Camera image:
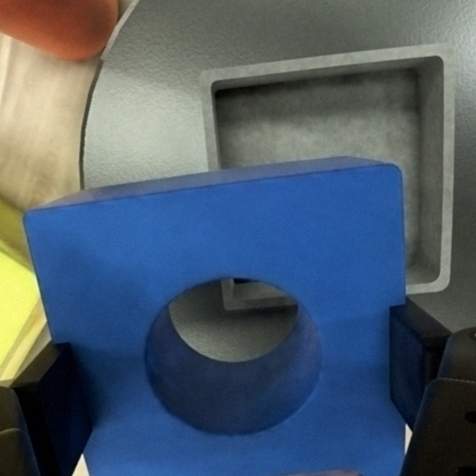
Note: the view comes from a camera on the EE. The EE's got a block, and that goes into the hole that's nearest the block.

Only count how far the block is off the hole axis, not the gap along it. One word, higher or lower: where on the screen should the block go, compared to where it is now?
higher
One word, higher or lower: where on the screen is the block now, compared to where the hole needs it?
lower
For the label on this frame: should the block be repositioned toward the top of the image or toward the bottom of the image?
Top
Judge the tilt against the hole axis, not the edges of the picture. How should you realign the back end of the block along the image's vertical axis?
Tilt it up
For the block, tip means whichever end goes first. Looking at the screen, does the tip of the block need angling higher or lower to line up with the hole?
Lower
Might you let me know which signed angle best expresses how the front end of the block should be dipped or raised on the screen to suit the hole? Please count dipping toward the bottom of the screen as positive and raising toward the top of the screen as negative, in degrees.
+2.3°
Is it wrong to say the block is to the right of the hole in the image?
Yes
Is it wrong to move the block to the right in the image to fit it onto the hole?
No
